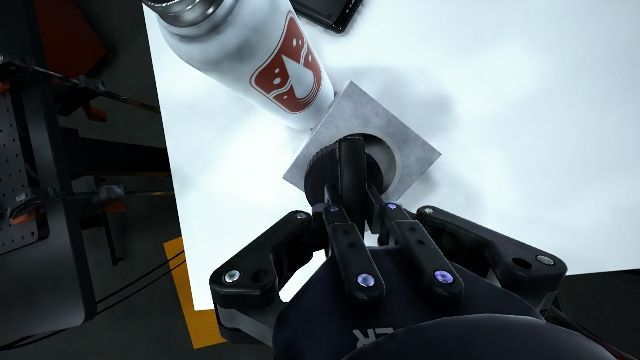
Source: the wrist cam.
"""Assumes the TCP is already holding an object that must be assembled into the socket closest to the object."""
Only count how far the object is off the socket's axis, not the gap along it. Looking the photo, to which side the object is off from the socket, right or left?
Left
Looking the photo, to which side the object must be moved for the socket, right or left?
Right
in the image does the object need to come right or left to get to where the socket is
right
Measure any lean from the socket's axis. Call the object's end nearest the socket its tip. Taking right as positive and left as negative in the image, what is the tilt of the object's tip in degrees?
-4°
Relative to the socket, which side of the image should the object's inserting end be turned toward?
Right
